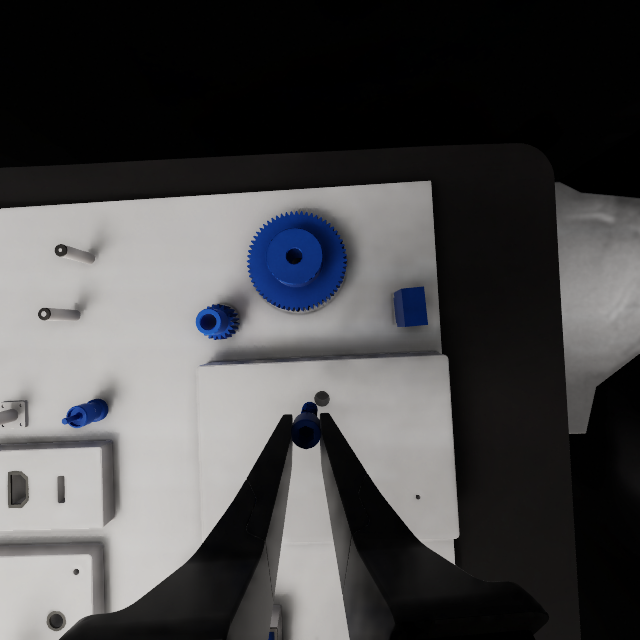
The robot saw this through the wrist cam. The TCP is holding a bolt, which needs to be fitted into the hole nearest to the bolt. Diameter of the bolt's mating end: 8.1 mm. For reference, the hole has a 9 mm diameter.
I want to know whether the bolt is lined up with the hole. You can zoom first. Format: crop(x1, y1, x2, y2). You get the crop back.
crop(250, 370, 350, 470)
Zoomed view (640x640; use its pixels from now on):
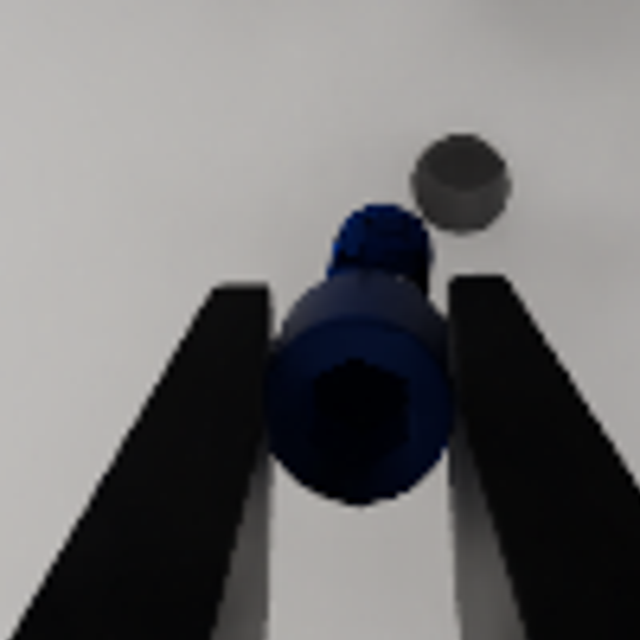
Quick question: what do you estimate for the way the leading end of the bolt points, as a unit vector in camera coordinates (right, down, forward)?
[0.02, -0.03, 1.00]
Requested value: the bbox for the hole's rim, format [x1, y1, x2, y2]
[413, 134, 509, 233]
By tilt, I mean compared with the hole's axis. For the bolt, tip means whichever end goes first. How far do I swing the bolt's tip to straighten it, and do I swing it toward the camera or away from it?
3.5°, away from the camera
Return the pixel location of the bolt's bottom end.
[383, 249]
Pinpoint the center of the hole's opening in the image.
[461, 184]
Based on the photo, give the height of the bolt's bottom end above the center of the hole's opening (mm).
16.6 mm
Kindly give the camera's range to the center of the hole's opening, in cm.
15.9 cm
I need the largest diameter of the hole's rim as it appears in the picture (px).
99 px
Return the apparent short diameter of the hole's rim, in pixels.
96 px
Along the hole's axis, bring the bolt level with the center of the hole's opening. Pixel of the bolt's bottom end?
[396, 192]
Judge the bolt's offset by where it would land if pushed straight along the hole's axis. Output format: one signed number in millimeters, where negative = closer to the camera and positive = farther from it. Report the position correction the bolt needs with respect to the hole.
-1.7
